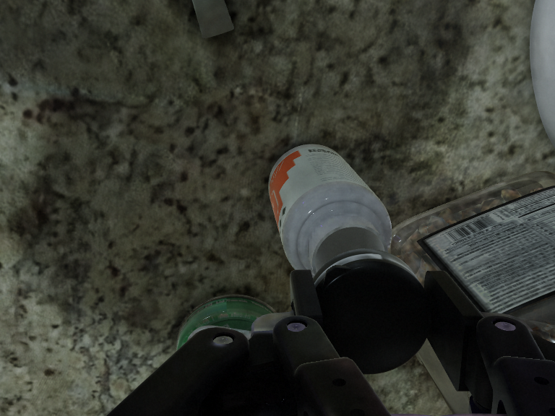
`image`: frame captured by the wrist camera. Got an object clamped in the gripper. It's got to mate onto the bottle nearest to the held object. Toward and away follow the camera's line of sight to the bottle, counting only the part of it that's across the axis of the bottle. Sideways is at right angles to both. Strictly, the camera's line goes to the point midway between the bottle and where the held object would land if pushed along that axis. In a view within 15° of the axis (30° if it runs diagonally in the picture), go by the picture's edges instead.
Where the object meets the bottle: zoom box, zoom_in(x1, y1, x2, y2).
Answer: zoom_in(290, 190, 470, 370)
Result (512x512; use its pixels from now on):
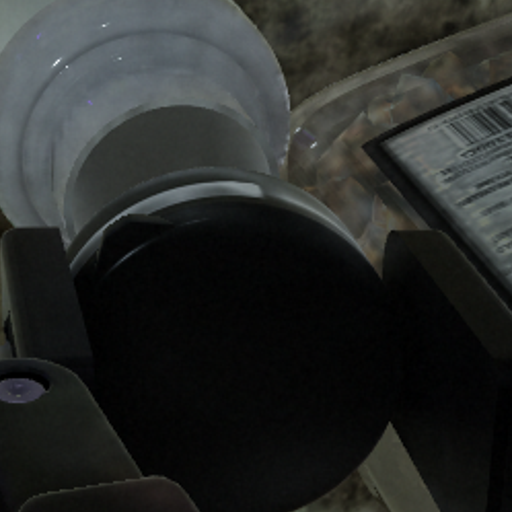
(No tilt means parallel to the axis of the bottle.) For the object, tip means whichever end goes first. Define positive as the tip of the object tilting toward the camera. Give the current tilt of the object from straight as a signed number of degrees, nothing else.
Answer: -8
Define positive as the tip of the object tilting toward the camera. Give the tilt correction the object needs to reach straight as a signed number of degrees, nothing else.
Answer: 8
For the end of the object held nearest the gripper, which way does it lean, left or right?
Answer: left
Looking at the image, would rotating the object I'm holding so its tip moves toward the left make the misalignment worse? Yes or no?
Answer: No
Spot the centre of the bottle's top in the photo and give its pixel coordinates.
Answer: [172, 199]
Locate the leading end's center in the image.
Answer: [209, 320]
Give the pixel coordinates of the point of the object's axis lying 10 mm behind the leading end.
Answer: [222, 357]
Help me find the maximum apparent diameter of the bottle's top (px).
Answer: 222
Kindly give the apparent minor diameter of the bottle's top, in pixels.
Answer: 191
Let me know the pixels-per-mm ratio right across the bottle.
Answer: 7.0
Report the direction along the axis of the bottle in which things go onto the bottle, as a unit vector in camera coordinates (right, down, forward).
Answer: [-0.10, -0.35, 0.93]
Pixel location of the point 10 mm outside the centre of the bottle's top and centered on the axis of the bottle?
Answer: [189, 232]
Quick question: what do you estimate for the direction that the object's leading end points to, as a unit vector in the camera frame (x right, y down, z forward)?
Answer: [0.01, -0.25, 0.97]
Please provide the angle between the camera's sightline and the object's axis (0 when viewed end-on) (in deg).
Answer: 27
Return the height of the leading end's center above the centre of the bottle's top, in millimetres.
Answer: 31.1
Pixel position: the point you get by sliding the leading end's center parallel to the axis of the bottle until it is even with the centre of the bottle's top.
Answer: [151, 205]
